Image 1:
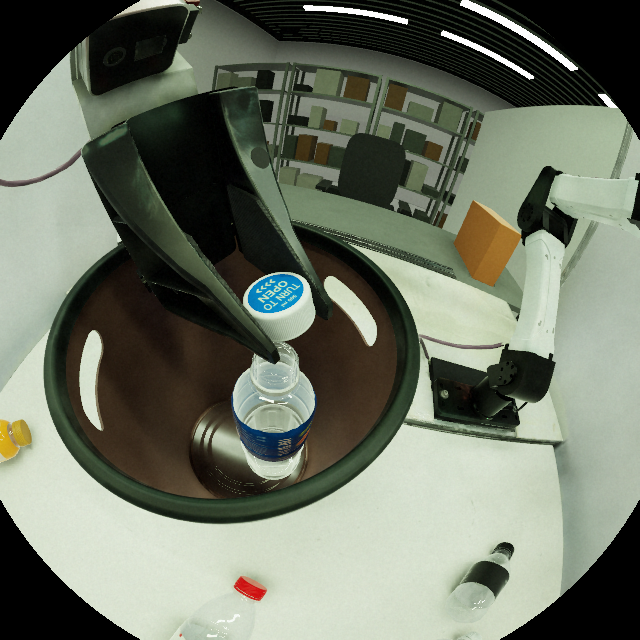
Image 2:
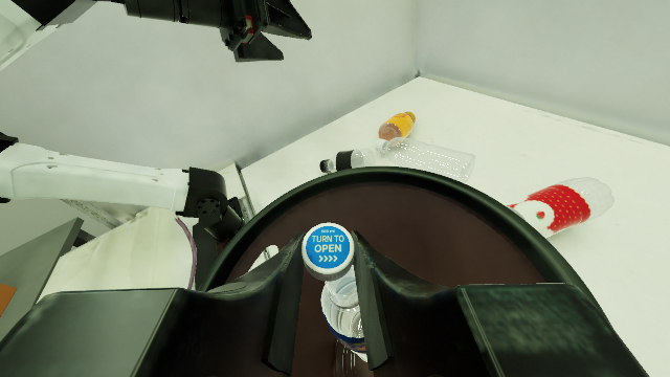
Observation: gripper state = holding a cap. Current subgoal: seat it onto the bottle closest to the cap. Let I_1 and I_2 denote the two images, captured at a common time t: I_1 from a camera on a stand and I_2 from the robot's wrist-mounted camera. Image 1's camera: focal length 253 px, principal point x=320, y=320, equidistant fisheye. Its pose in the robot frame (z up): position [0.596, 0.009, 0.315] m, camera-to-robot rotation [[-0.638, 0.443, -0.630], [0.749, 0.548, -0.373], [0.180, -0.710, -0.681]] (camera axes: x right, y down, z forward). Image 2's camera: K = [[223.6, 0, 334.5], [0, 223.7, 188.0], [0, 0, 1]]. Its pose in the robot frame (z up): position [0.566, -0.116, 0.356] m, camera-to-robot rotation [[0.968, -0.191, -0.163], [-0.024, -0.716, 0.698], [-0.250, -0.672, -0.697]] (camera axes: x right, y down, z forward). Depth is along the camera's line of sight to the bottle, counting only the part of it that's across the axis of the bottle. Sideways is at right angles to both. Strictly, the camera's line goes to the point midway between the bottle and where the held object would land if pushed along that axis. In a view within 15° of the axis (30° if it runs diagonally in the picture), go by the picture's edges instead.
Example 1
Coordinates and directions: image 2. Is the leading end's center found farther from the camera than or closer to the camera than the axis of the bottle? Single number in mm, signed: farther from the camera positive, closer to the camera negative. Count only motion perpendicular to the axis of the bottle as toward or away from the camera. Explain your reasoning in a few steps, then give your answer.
Image 2: leading end at x=328, y=254, bottle at x=341, y=278
Image 1: leading end at x=282, y=315, bottle at x=275, y=356
Let g be the gap along the axis, d the offset away from image 2's camera, and s the offset to the right in image 2
s ≈ 0.2 mm
In image 2 it looks 15.5 mm out along the axis: 0.43 g + 0.9 d = 15.5
In image 1 it looks 19.3 mm out along the axis: 0.6 g - 0.22 d - 0.76 s = 19.3
Solving: g = 33.0 mm, d = 1.5 mm
Final answer: 1.5
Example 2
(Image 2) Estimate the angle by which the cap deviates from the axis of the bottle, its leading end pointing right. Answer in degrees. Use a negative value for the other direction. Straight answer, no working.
-8
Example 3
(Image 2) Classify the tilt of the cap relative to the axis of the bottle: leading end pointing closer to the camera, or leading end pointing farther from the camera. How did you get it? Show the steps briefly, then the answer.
If it were straight, the cap would be seen about 32° from end-on
It's seen about 18° from end-on
Its upper end leans 32 - 18 = 14° closer to the camera, so its leading end points farther from the camera
Final answer: farther
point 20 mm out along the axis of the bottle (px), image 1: x=277, y=332
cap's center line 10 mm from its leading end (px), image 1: x=277, y=300
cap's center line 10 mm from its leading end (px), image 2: x=328, y=249
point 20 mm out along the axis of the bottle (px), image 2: x=334, y=266
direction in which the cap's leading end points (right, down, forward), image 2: [0.00, 0.57, 0.82]
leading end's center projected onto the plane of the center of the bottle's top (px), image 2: x=340, y=276
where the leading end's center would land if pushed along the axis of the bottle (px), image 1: x=278, y=357
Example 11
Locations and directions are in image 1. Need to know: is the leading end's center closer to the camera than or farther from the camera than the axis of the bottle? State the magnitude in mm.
closer, 0.6 mm
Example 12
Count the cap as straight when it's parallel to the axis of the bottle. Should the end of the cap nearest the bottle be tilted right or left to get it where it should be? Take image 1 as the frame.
left
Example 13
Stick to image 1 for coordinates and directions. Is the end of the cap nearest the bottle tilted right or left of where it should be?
right
